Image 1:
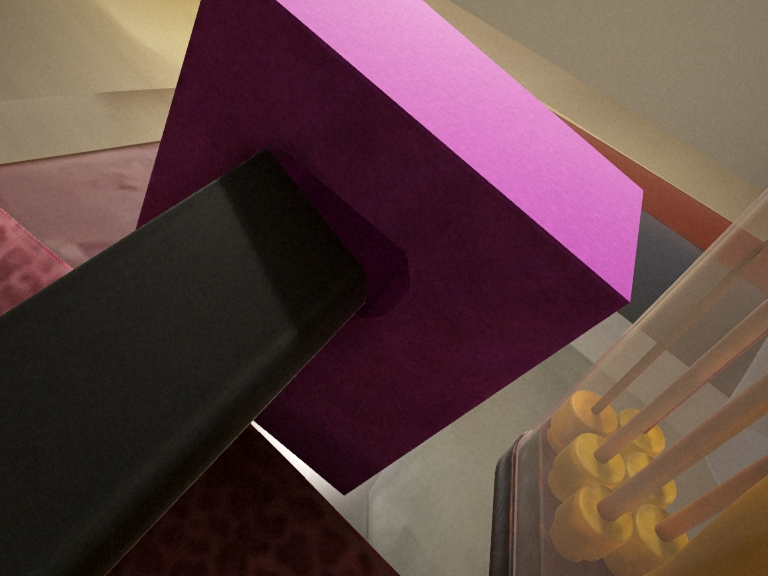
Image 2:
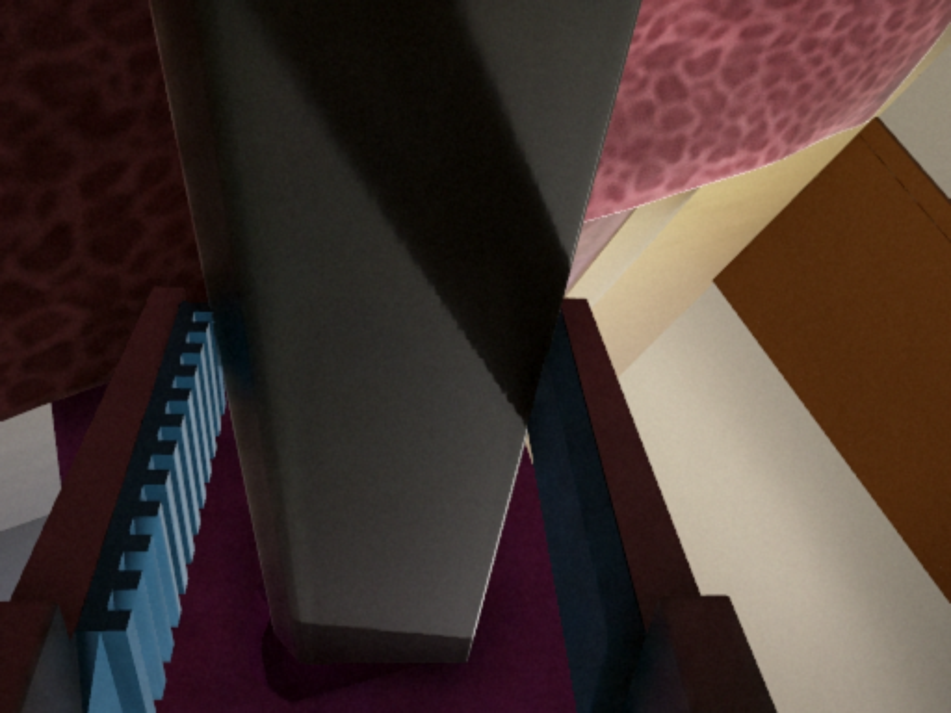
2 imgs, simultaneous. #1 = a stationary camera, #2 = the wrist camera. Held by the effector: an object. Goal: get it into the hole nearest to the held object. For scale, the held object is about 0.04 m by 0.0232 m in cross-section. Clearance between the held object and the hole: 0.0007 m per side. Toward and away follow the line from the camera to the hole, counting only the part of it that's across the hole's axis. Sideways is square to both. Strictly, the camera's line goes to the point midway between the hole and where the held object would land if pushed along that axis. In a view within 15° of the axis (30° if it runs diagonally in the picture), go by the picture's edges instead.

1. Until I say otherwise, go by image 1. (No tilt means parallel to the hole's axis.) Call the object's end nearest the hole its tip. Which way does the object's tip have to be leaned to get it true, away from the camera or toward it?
Away

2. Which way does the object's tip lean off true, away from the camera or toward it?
Toward

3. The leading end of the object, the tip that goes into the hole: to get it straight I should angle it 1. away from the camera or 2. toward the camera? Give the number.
1

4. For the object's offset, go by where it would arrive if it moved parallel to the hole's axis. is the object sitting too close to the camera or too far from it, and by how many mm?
too far from the camera, 2 mm

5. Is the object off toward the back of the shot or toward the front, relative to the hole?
Toward the back

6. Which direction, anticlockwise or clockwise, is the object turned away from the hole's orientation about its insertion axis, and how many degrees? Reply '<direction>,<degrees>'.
clockwise,15

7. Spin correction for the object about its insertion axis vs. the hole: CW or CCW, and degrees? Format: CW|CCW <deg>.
CCW 15

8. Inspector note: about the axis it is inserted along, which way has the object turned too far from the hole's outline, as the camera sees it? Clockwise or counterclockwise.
clockwise

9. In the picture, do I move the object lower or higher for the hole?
Move it lower in the picture.

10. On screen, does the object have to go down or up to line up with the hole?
Down
